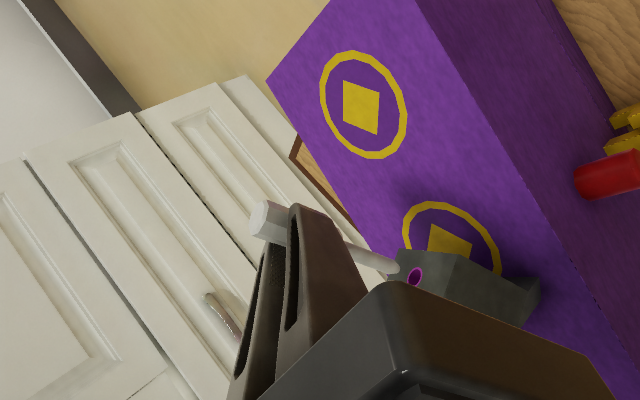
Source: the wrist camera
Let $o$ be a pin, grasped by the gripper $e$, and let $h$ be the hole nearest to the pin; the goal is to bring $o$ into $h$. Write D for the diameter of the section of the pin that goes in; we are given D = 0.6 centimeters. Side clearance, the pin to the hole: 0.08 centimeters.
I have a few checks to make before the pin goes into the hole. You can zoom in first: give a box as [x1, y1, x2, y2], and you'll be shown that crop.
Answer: [310, 190, 460, 340]
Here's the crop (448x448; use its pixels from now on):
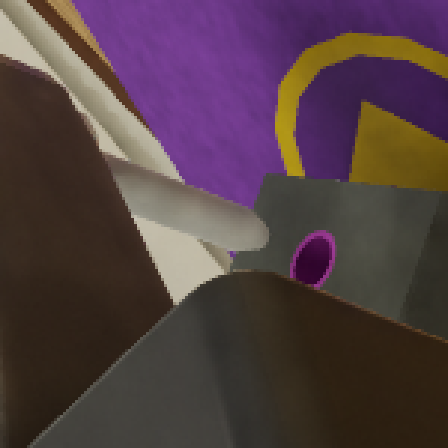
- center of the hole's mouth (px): (312, 261)
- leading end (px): (262, 237)
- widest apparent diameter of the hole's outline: 54 px
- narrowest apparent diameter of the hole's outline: 32 px
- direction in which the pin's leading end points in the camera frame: [0.82, 0.35, 0.46]
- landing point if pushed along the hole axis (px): (340, 276)
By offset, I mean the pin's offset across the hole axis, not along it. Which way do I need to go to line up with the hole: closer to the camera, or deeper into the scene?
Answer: Deeper into the scene.
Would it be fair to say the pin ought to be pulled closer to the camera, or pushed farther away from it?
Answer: pushed
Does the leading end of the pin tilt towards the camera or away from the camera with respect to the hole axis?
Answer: away
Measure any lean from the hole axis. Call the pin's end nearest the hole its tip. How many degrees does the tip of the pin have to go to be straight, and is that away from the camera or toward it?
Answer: 6.7°, toward the camera
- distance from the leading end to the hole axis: 7.3 mm
